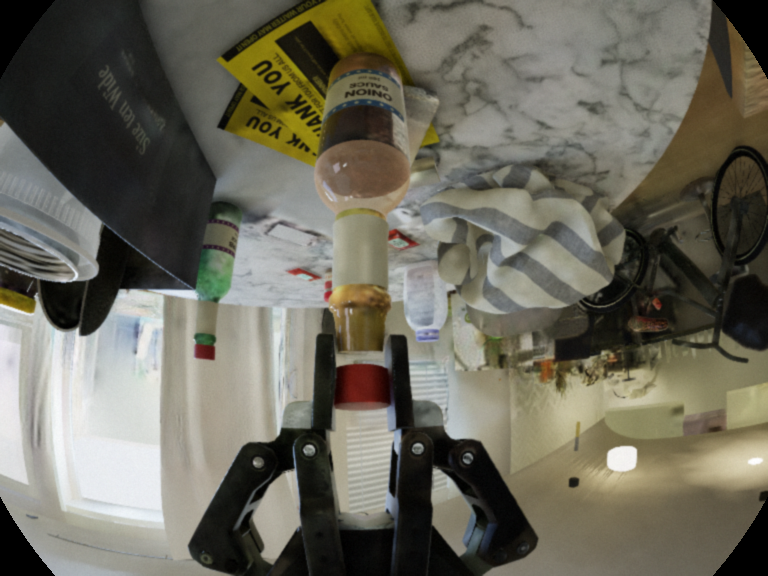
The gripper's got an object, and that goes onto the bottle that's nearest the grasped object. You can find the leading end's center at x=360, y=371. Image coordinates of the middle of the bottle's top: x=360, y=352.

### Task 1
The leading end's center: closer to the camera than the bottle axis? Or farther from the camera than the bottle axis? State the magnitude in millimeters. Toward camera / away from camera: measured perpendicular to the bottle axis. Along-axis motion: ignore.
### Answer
Unclear from this view: probably between 2 mm closer and 21 mm farther. A closer look or another angle would help.
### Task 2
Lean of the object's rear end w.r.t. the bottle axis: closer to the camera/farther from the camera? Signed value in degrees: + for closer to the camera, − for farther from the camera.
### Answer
15
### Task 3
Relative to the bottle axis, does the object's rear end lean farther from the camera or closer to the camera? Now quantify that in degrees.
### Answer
Closer, 15°
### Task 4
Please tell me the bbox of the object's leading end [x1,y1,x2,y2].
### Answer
[331, 363, 388, 379]
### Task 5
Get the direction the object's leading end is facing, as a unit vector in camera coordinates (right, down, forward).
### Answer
[-0.05, -0.85, 0.52]
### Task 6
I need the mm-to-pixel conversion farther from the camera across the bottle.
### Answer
0.2
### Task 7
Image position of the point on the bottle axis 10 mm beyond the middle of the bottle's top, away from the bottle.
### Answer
x=360, y=376
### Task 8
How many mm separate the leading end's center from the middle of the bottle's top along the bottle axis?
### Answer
8 mm
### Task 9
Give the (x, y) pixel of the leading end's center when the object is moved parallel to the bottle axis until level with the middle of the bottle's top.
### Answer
x=359, y=352
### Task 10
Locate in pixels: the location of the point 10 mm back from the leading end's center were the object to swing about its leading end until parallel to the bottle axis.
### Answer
x=360, y=396
